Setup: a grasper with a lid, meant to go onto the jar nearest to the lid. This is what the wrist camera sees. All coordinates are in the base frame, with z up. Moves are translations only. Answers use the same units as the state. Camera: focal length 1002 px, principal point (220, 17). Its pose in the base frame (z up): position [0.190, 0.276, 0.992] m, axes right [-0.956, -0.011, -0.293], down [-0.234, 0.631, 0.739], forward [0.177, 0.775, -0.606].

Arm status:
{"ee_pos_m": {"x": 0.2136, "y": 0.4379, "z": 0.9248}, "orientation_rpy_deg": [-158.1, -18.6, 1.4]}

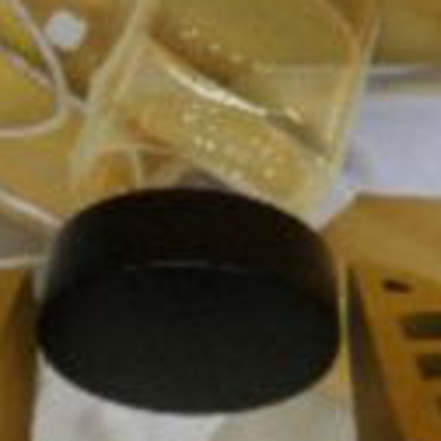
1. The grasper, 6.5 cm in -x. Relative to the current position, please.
{"x": -0.0650, "y": 0.0000, "z": 0.0000}
